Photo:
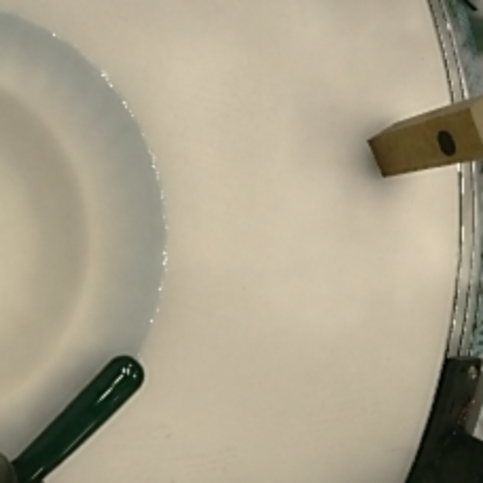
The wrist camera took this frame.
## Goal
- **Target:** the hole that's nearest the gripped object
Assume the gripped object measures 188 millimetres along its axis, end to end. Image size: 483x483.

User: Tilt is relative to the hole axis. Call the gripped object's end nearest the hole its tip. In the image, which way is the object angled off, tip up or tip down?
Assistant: Tip up
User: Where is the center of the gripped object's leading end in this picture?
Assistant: (137, 361)
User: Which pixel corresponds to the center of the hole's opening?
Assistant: (446, 143)
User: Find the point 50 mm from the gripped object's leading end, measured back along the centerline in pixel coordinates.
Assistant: (34, 463)
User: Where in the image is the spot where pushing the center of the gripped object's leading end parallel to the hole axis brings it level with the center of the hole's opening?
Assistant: (445, 142)
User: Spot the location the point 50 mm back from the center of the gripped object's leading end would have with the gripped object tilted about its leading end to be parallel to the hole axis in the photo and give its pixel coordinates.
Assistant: (11, 433)
